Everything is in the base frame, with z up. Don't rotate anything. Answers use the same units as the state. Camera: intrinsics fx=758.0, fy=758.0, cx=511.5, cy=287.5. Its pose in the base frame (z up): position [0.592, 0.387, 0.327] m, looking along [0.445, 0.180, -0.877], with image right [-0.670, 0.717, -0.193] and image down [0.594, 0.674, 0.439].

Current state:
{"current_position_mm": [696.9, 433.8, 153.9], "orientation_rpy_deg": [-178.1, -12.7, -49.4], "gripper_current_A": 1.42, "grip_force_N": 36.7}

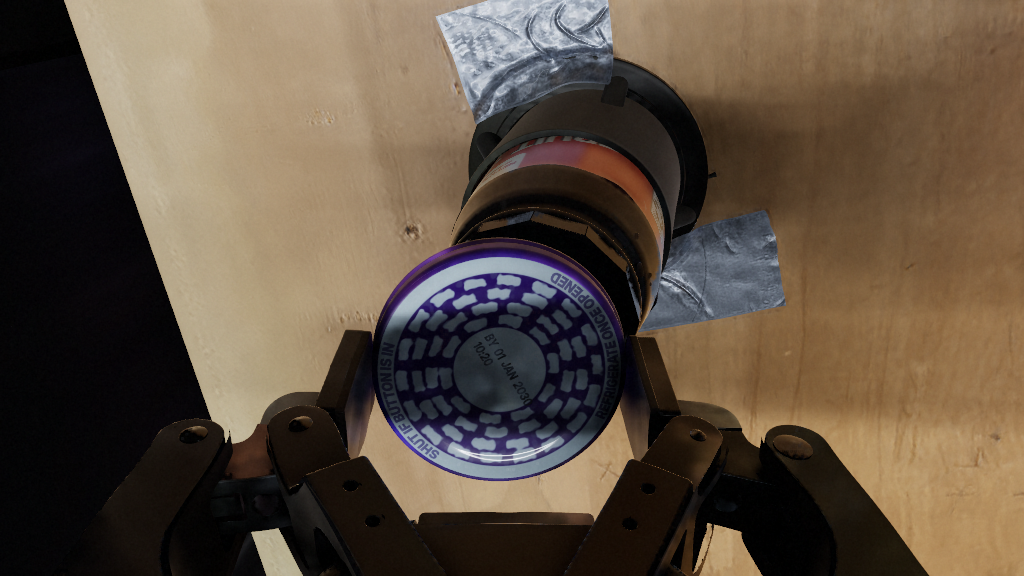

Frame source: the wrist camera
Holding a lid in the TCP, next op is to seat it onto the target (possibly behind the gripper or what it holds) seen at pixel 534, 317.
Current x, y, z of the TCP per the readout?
[696.9, 433.8, 153.9]
